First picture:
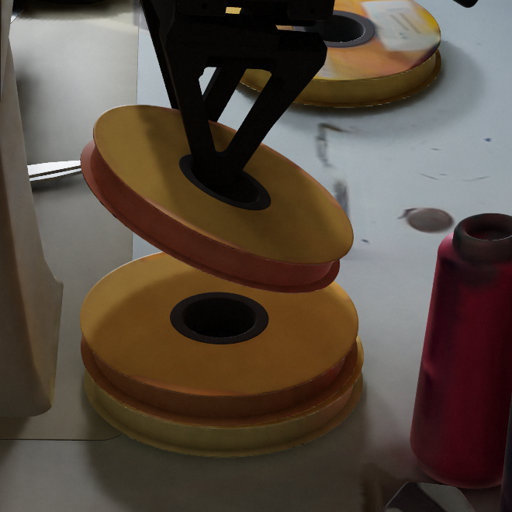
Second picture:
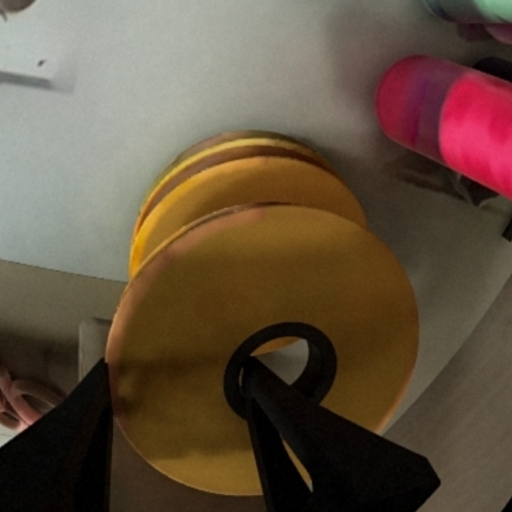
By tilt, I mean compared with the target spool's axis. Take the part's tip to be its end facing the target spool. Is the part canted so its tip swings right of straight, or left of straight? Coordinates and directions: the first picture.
Left
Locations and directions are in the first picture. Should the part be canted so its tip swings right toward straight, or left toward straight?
Right
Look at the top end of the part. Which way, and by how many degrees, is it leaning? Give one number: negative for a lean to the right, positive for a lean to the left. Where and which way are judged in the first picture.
-23°
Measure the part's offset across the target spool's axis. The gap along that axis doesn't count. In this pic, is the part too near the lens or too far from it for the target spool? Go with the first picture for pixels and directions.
Too far
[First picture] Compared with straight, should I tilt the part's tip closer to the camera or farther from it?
Farther from the camera.
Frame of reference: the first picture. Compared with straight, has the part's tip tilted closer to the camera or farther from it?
Closer to the camera.
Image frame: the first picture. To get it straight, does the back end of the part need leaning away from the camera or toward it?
Toward the camera
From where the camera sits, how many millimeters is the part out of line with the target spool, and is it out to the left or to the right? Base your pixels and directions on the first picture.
5 mm, to the left
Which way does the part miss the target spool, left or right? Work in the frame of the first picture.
left
